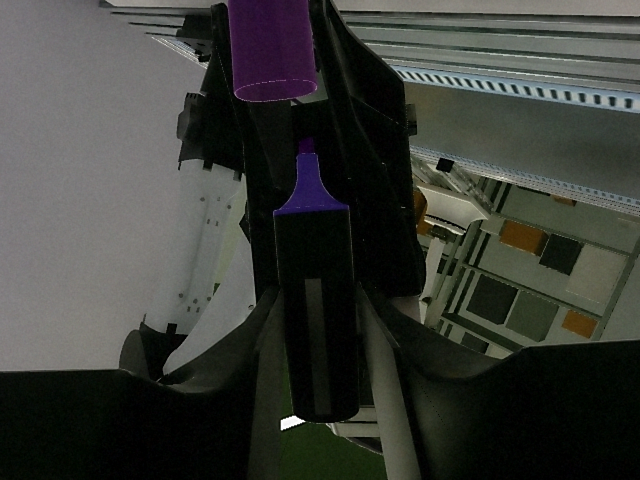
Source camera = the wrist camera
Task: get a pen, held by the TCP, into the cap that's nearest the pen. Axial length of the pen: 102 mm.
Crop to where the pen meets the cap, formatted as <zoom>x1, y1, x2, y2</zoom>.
<zoom>210, 50, 400, 240</zoom>
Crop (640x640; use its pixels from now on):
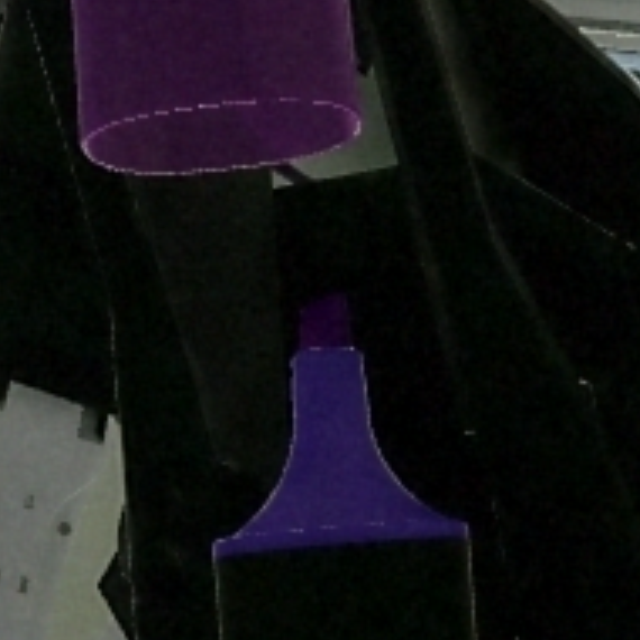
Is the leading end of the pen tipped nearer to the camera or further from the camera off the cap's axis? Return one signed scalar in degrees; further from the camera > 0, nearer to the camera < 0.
-1
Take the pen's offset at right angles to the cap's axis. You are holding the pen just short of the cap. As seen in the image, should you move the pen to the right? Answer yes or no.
No
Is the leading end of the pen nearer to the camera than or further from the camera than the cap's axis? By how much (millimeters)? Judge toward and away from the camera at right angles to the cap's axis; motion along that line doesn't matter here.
further, 17 mm
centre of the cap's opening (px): (223,138)
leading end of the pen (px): (323,293)
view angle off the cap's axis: 68°
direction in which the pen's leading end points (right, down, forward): [-0.07, -1.00, 0.01]
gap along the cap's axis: 11 mm
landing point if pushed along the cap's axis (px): (314,193)
